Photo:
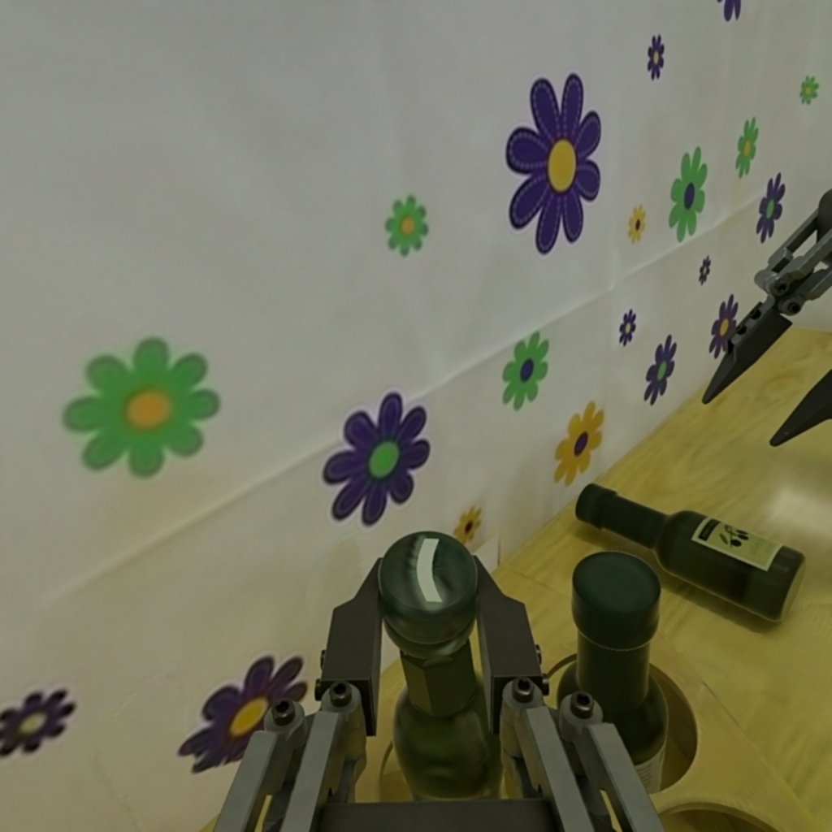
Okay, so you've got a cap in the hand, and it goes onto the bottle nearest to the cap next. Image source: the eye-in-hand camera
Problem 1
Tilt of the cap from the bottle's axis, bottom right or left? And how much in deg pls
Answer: 4 degrees left

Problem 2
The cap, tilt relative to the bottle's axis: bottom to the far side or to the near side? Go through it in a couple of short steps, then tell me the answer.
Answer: Bottom at (429, 615)
20 mm back along its center line: (428, 584)
If it were straight, that would be at (421, 573)
The difference has a component of 10.6 px to the near side
At about 2.29 px/mm, that's 10.6 / 2.29 = 4.6 mm
Its top leans asin(4.6 / 20) = 13° that way, so its bottom points to the far side
So: far side

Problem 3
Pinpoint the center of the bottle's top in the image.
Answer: (433, 637)

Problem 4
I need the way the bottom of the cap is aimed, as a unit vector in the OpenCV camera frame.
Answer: [0.03, 0.74, 0.67]

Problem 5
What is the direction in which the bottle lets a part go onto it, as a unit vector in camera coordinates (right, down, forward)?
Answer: [0.14, 0.86, 0.49]

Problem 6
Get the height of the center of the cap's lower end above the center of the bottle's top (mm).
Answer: 11.5

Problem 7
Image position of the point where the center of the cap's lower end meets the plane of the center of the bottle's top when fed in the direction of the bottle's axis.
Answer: (433, 638)

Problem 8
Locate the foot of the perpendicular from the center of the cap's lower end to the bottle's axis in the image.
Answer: (428, 615)
